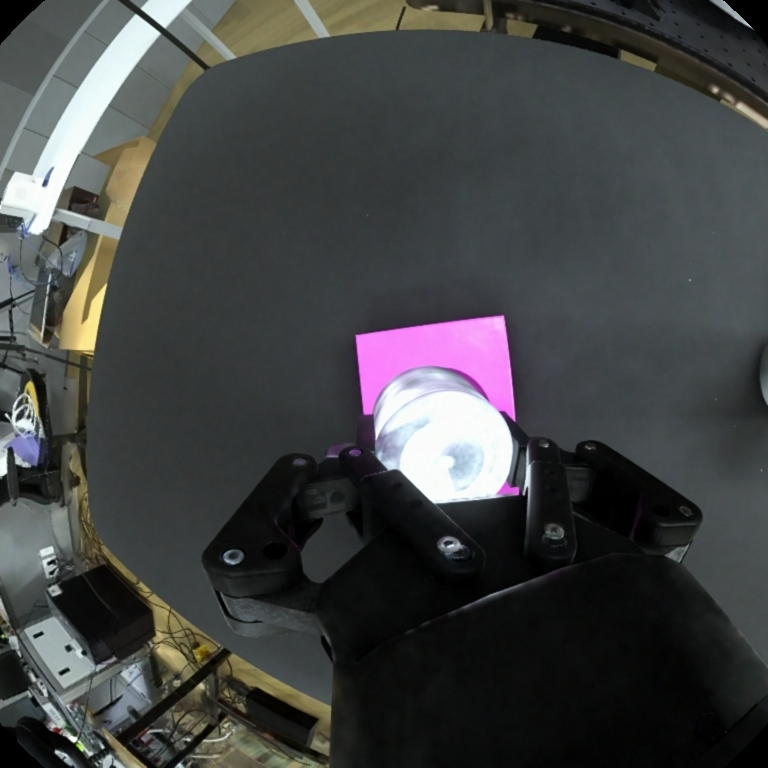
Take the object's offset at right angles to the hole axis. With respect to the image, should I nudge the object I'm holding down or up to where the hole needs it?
down
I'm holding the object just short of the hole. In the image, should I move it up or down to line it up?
down
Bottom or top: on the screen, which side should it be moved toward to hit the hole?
bottom
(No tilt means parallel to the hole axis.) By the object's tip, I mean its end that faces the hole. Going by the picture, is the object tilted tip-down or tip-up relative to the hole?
tip-up
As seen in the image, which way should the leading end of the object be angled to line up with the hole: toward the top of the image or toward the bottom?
bottom
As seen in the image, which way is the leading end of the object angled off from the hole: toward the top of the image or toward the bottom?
top
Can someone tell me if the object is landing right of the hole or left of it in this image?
It's landing left of it.
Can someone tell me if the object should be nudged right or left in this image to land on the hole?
It should be nudged right.
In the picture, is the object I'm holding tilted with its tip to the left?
Yes
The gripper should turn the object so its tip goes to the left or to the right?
So the tip goes to the right.
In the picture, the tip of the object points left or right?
left
